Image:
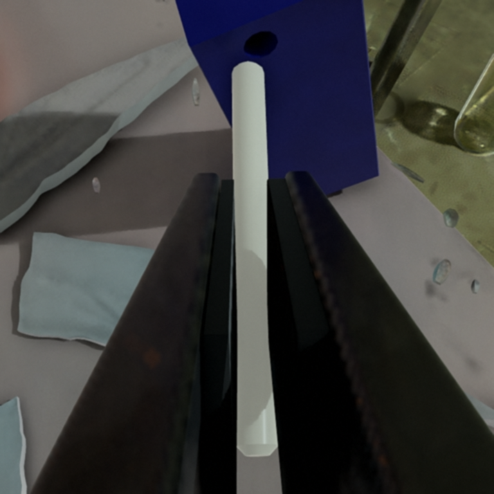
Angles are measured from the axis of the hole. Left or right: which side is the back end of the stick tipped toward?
Left
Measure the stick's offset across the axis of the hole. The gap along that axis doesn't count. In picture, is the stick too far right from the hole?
No
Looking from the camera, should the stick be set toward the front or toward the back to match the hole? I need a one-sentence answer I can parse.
It should be set toward the front.
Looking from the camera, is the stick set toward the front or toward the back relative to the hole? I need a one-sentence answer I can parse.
It is set toward the back.
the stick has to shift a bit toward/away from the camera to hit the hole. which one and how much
toward, 1.0 mm
